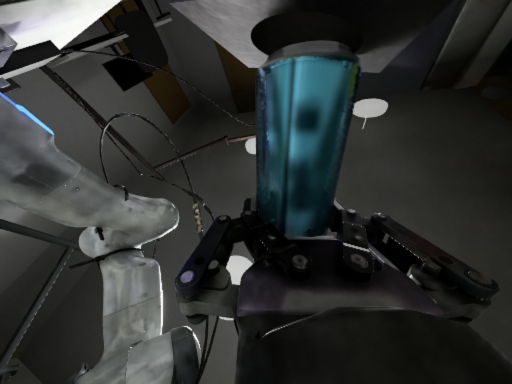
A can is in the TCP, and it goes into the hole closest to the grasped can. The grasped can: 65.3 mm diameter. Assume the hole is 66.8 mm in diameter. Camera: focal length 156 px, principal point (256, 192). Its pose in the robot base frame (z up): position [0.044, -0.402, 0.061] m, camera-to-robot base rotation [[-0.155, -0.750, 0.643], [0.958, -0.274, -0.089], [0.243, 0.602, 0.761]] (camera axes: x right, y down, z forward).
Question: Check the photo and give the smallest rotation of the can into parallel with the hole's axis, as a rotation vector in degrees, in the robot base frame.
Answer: [7, 2, 4]
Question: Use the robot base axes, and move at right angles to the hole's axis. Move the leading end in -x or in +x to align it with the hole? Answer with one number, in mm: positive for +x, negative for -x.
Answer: +3
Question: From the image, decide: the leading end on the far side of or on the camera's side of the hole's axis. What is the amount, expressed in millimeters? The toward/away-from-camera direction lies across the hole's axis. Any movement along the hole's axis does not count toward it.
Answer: Camera's side, 2 mm
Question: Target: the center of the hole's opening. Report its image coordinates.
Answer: (303, 45)
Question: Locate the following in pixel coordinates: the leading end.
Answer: (305, 59)
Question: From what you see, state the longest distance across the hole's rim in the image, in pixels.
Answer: 112 px
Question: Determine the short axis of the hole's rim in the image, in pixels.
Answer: 52 px
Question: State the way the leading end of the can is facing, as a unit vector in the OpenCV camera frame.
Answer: [-0.01, -0.92, -0.40]
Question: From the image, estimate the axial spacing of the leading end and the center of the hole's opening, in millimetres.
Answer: 7 mm
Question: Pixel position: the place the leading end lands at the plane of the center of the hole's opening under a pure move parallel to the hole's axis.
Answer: (308, 44)
